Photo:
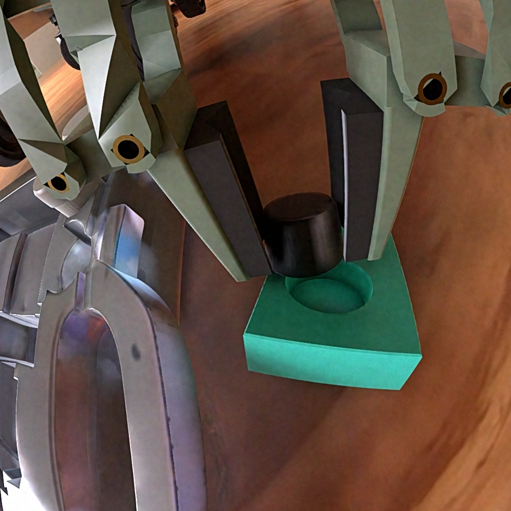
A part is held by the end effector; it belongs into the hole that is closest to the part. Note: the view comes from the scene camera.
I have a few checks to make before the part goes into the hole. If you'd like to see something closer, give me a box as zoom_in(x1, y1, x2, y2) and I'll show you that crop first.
zoom_in(210, 170, 460, 420)
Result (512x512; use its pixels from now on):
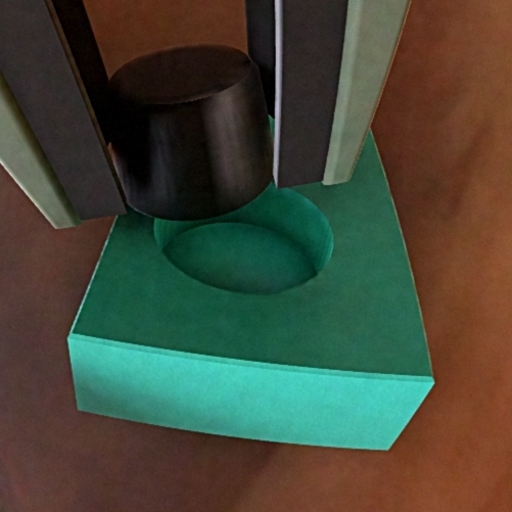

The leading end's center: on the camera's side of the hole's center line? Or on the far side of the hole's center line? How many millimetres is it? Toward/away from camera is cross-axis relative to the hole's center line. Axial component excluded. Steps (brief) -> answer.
Leading end at [196, 170], hole at [244, 227]
Gap along the axis ≈ 7.1 mm
Pushed straight in, it lands at [194, 202]
Its miss has a component of 20.1 px away from the camera
Scale that way ≈ 3.4 px/mm
Offset = 20.1 / 3.4 = 5.9 mm
=> 5.9 mm to the far side

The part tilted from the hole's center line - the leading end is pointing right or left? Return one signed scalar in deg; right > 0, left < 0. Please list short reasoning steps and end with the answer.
Leading end at [196, 170]
10 mm back along its center line: [188, 121]
If it were straight, that would be at [199, 120]
The difference has a component of 10.8 px left
At about 5.91 px/mm, that's 10.8 / 5.91 = 1.8 mm
Its rear end leans asin(1.8 / 10) = 10° that way, so its leading end points right
=> 10

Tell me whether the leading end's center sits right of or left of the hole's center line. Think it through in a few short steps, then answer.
Leading end at [196, 170], hole at [244, 227]
Gap along the axis ≈ 7.1 mm
Pushed straight in, it lands at [194, 202]
Its miss has a component of 52.8 px left
Scale that way ≈ 5.51 px/mm
Offset = 52.8 / 5.51 = 9.6 mm
=> left
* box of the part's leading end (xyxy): [117, 128, 277, 222]
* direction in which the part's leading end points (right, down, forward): [0.24, 0.81, 0.53]
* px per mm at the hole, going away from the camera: 3.6
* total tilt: 11°
